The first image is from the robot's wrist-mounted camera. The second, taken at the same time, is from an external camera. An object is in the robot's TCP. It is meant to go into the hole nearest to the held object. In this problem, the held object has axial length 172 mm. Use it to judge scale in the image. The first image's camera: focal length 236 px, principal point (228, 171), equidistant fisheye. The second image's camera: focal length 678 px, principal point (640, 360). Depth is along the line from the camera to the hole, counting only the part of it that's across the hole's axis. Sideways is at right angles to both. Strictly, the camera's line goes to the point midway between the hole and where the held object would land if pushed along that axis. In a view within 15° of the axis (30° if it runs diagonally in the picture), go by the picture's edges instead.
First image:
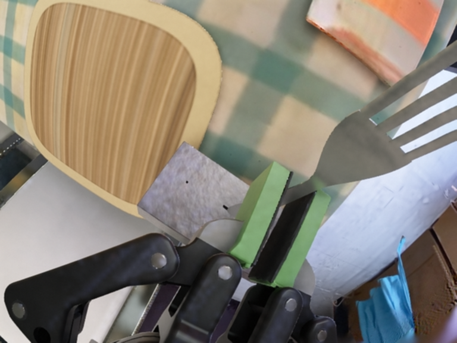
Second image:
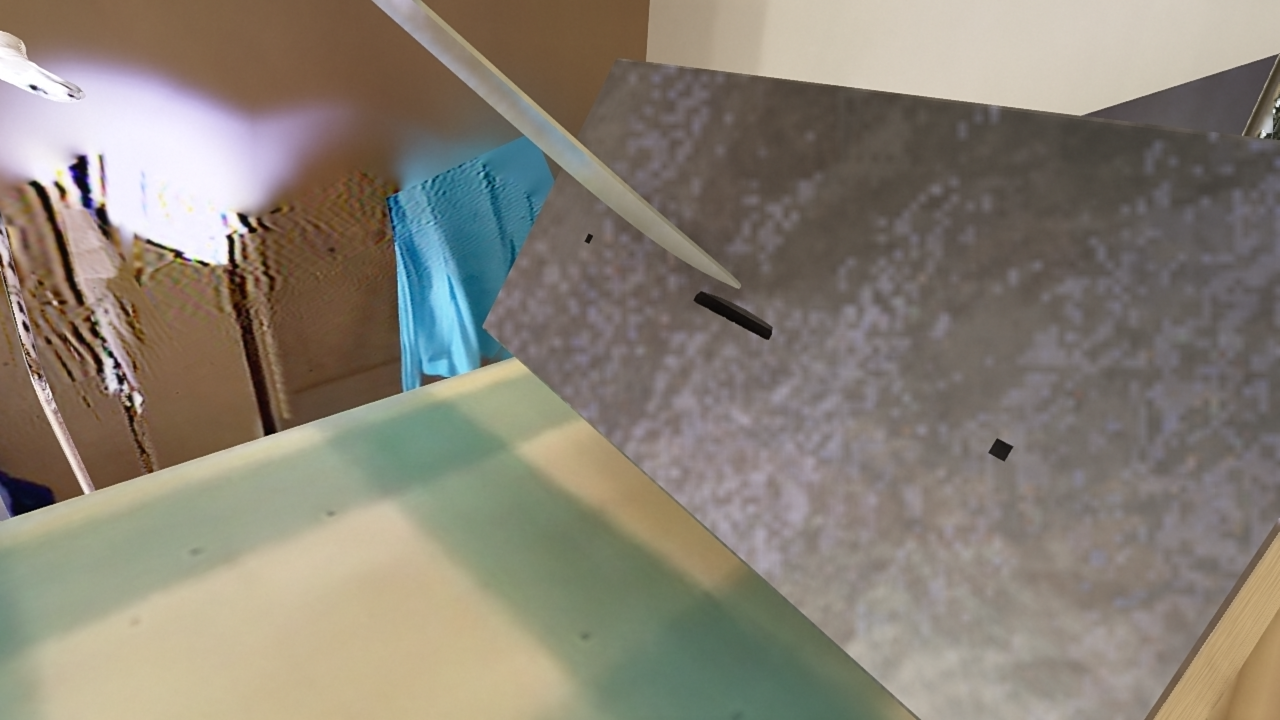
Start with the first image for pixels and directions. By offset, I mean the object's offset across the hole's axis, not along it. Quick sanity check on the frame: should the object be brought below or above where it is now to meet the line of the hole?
Above
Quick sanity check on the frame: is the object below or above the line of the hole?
Below
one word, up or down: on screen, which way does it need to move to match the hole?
up
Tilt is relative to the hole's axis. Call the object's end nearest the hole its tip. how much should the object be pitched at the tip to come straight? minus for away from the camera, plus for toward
+5°
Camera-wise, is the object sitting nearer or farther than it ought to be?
nearer
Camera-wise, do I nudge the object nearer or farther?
farther
